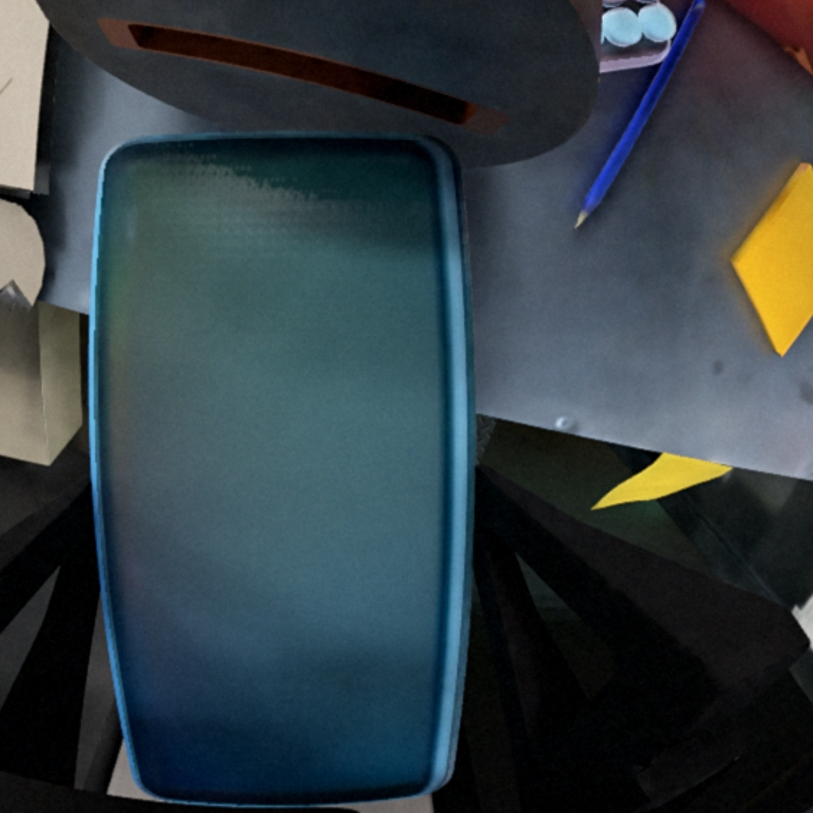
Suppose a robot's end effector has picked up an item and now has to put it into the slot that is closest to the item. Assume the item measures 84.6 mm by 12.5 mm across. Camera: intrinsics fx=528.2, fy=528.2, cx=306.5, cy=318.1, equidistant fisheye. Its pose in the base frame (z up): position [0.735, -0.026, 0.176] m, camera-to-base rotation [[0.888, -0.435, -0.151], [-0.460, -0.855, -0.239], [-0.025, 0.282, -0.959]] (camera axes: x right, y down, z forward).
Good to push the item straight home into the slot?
Not yet. Tilt the item's tail end 14° to the left and 9° further from the camera, pivoting on its leading end. Shift the item 5 mm nearer to the camera. Then guide it straight in.

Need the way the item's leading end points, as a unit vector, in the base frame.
[0.40, 0.83, -0.38]

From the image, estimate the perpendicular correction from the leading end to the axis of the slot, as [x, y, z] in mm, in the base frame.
[0.9, 1.0, 4.7]

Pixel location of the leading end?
(280, 138)

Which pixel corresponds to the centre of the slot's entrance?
(299, 67)

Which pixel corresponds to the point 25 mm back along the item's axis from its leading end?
(280, 239)

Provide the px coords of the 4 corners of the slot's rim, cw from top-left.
(124, 22), (481, 107), (462, 125), (138, 47)

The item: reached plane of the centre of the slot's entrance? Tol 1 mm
No

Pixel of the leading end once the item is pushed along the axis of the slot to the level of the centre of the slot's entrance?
(298, 75)
